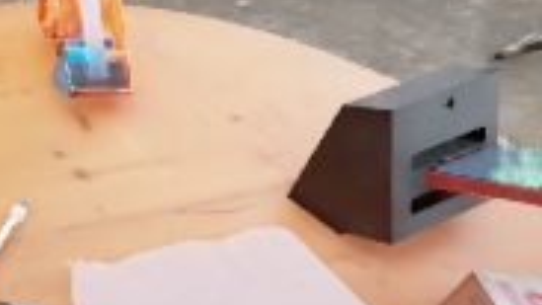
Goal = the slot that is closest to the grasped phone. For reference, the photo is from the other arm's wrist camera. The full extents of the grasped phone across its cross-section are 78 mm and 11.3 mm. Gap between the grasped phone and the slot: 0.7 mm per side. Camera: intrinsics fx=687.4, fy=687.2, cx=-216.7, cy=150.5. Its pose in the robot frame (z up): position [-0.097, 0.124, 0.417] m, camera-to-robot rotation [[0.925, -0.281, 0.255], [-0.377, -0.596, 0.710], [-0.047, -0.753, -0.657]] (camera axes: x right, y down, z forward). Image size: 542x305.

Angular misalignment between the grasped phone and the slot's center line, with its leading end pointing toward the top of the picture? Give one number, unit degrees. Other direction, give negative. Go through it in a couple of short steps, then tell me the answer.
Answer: Leading end at (453, 163)
30 mm back along its center line: (507, 171)
If it were straight, that would be at (507, 172)
The difference has a component of 0.4 px toward the top of the picture
At about 1.5 px/mm, that's 0.4 / 1.5 = 0.3 mm
Its tail end leans asin(0.3 / 30) = 1° that way, so its leading end points toward the bottom of the picture
Answer: -1
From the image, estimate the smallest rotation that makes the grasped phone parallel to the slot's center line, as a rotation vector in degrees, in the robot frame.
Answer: [1, 0, 0]
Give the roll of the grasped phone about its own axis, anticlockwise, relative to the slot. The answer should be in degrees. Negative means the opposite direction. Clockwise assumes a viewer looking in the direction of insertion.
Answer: -1
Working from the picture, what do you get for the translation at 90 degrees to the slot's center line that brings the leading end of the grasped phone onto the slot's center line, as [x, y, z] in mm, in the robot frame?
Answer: [0.0, 5.2, 9.9]
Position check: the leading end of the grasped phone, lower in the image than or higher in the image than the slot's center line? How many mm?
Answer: 10.3 mm lower
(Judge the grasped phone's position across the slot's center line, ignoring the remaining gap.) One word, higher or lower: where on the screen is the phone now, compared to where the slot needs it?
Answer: lower
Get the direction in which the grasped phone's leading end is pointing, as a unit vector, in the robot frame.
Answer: [0.00, 0.88, -0.47]
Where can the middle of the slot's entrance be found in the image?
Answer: (449, 148)
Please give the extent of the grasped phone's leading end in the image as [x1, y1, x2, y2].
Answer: [422, 144, 484, 182]
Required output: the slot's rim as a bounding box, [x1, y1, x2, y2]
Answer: [411, 124, 486, 172]
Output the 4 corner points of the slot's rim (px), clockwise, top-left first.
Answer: (411, 155), (486, 124), (485, 141), (411, 172)
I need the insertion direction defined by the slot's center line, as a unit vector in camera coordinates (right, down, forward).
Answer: [-0.31, -0.18, 0.93]
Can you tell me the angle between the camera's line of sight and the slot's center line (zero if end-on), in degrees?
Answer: 63
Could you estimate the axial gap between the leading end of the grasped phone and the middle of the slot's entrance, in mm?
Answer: 2.9
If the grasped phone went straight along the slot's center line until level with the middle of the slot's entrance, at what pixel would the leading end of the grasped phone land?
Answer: (448, 162)
